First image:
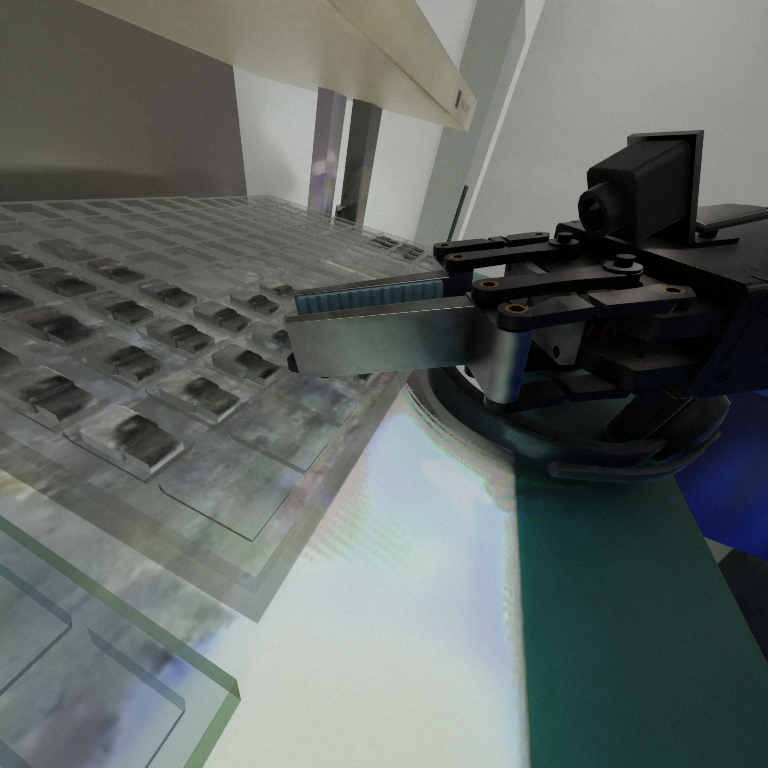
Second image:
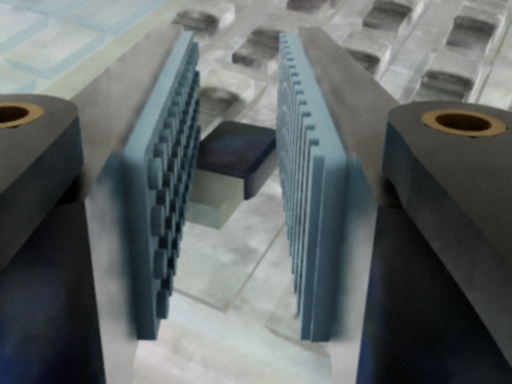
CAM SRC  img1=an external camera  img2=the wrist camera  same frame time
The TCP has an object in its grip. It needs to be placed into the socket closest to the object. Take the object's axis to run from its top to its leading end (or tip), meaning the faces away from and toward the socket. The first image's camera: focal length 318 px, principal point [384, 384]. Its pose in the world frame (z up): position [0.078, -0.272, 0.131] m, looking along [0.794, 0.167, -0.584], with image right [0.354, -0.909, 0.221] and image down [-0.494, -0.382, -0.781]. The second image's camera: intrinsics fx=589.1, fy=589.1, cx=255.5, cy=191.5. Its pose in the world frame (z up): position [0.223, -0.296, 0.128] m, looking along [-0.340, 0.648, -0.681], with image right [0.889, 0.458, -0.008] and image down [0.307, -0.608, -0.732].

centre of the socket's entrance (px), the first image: [318, 395]
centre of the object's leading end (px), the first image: [326, 370]
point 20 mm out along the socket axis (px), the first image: [323, 358]
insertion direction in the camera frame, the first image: [-0.22, 0.78, 0.58]
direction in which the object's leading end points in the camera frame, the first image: [-0.05, 0.80, 0.60]
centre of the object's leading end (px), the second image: [224, 187]
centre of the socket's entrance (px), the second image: [226, 230]
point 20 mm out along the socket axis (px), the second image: [221, 157]
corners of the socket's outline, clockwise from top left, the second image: [225, 169], [302, 194], [226, 308], [139, 271]
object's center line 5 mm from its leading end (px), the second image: [223, 164]
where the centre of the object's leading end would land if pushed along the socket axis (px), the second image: [227, 236]
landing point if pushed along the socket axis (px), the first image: [322, 395]

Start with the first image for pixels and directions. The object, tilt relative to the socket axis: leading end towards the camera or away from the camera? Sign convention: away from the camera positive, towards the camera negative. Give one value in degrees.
-0.9

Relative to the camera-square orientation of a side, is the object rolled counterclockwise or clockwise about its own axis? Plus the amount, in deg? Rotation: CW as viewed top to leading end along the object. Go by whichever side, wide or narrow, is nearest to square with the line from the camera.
clockwise, 27.0°

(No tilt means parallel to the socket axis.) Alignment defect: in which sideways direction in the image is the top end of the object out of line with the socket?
Left

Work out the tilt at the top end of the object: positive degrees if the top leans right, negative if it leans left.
-10.1°

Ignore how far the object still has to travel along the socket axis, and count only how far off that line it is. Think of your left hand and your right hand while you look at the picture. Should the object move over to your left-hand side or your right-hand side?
It should move over to the left-hand side.

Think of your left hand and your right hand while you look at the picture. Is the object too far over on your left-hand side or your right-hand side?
It's too far over on the right-hand side.

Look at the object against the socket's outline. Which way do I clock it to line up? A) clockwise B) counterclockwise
A

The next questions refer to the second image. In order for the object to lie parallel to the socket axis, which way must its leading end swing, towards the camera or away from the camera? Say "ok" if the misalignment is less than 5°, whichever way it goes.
away

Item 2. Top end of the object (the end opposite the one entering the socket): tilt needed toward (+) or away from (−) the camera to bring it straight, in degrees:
9.9°
